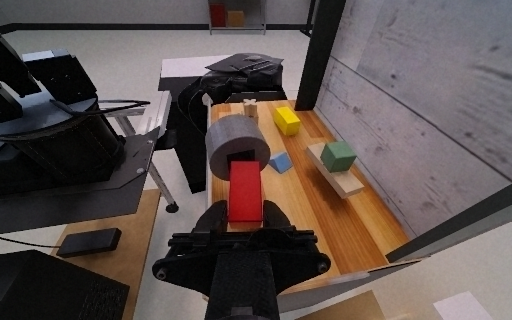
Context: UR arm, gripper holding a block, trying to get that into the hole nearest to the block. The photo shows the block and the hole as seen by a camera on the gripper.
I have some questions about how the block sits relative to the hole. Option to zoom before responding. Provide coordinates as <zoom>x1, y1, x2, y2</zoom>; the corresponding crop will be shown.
<zoom>190, 120, 320, 250</zoom>
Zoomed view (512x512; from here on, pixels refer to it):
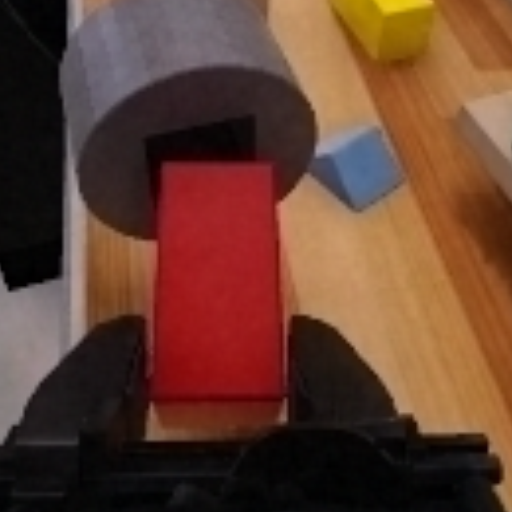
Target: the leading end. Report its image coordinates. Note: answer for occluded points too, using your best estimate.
(218, 188)
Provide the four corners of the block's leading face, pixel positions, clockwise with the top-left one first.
(161, 160), (275, 160), (269, 212), (168, 213)
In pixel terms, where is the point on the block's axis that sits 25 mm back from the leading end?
(218, 273)
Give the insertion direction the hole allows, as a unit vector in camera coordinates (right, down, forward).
[-0.29, -0.69, 0.66]
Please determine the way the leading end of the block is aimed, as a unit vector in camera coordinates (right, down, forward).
[-0.03, -0.85, 0.53]
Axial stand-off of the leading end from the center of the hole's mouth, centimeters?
0.69 cm
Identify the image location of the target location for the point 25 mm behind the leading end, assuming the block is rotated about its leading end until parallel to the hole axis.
(244, 260)
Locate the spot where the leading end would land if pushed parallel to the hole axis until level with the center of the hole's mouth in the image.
(212, 171)
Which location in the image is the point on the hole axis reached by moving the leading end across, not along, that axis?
(209, 182)
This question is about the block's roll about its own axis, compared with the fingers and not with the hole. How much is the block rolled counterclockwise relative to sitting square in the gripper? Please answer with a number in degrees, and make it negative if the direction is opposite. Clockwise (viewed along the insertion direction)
-0.5
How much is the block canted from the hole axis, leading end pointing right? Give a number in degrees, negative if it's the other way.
17.0
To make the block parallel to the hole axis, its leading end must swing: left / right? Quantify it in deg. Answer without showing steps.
17.0° left
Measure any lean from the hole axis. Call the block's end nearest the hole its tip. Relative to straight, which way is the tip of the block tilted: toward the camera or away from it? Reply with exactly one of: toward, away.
toward
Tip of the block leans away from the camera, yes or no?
No
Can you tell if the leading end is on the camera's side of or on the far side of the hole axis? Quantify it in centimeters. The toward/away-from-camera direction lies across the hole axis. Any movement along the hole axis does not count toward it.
0.38 cm to the far side
